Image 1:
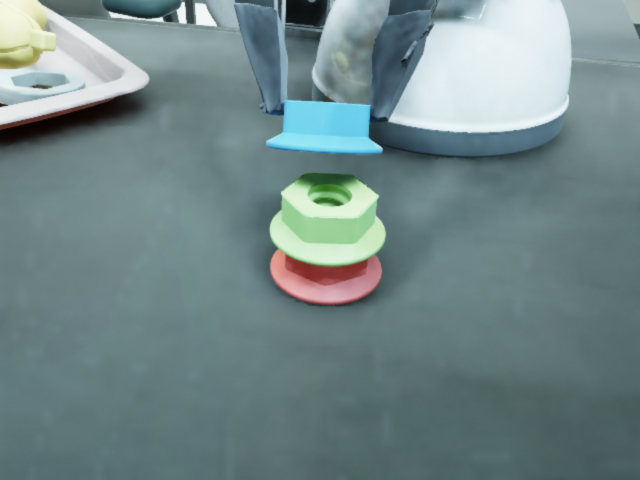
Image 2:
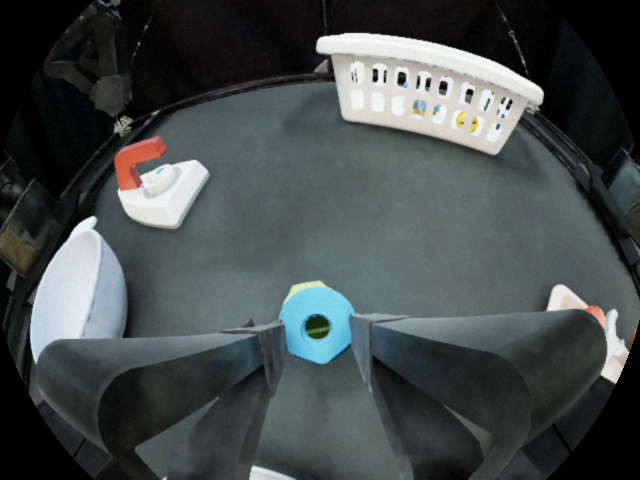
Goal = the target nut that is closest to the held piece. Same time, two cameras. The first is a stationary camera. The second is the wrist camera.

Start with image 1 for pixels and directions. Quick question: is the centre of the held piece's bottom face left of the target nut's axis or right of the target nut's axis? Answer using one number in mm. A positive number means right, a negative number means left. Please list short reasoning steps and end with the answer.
Bottom at (324, 149), target nut at (329, 194)
Gap along the axis ≈ 7.5 mm
Pushed straight on, it lands at (322, 172)
Its miss has a component of 8.3 px left
Scale that way ≈ 3.41 px/mm
Offset = 8.3 / 3.41 = 2.4 mm
Answer: -2.4
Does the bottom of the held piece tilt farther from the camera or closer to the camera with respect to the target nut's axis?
closer
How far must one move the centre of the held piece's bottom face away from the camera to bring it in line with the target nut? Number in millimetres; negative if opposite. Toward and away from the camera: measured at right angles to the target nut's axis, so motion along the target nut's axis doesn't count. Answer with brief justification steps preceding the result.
Image 1: bottom at (324, 149), target nut at (329, 194)
Image 2: bottom at (317, 325), target nut at (310, 305)
Let g be the gap along the axis, d the offset away from image 1's camera, and s the offset to the right in image 1
s ≈ -2.4 mm
In image 1 it looks 12.8 mm out along the axis: 0.87 g + 0.5 d = 12.8
In image 2 it looks -9.6 mm out along the axis: 0.35 g - 0.93 d + 0.15 s = -9.6
Solving: g = 7.4 mm, d = 12.7 mm
Answer: -12.7
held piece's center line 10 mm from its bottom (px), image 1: (326, 115)
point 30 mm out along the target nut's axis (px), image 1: (336, 92)
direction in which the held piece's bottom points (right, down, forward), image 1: [-0.06, 0.98, 0.20]
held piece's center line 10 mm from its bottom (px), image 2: (317, 329)
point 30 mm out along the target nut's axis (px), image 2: (302, 277)
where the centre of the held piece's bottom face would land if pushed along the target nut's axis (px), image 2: (318, 329)
